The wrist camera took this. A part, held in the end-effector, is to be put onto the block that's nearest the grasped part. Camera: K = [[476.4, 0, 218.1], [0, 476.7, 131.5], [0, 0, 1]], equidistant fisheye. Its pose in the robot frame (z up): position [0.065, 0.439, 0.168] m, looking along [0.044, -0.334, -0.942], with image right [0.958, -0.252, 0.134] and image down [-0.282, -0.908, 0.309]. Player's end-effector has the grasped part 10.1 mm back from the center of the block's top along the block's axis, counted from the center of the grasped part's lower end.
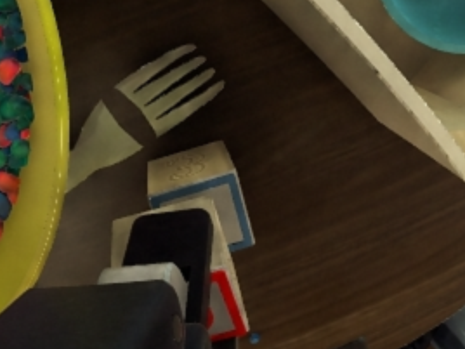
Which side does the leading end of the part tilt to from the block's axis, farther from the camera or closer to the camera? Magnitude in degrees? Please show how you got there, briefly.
If it were straight, the part would be seen about 31° from end-on
It's seen about 43° from end-on
Its back end leans 43 - 31 = 12° farther from the camera, so its leading end points closer to the camera
=> closer, 12°

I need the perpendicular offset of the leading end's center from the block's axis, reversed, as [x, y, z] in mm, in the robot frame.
[9.6, -2.1, 0.0]

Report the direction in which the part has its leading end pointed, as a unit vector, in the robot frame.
[0.03, 0.20, -0.98]

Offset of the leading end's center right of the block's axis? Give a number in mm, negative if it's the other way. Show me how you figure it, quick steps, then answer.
Leading end at (175, 242), block at (203, 223)
Gap along the axis ≈ 10.1 mm
Pushed straight on, it lands at (173, 226)
Its miss has a component of 29.9 px left
Scale that way ≈ 3.05 px/mm
Offset = 29.9 / 3.05 = 9.8 mm
=> -9.8

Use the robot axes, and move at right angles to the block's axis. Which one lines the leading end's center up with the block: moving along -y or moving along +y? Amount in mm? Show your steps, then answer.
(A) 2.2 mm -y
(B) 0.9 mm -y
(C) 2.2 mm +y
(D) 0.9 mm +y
Move right ≈ 9.8 mm, along [0.99, -0.15, 0.00]
Move farther from the camera ≈ 0.7 mm, along [-0.15, -0.99, 0.00]
y: 9.8 × -0.15 + 0.7 × -0.99 = -2.2 mm
=> A

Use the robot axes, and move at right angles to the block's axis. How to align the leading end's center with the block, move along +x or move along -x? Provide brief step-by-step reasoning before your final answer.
Move right ≈ 9.8 mm, along [0.99, -0.15, 0.00]
Move farther from the camera ≈ 0.7 mm, along [-0.15, -0.99, 0.00]
x: 9.8 × 0.99 + 0.7 × -0.15 = 9.6 mm
=> +x

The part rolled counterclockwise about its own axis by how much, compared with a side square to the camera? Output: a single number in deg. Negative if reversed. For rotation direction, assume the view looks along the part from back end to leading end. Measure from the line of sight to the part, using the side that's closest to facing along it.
12

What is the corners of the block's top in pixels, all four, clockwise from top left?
(148, 198), (234, 173), (254, 245), (174, 268)

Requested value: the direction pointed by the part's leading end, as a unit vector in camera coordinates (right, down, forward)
[-0.15, -0.50, 0.85]

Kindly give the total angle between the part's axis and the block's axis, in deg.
12°
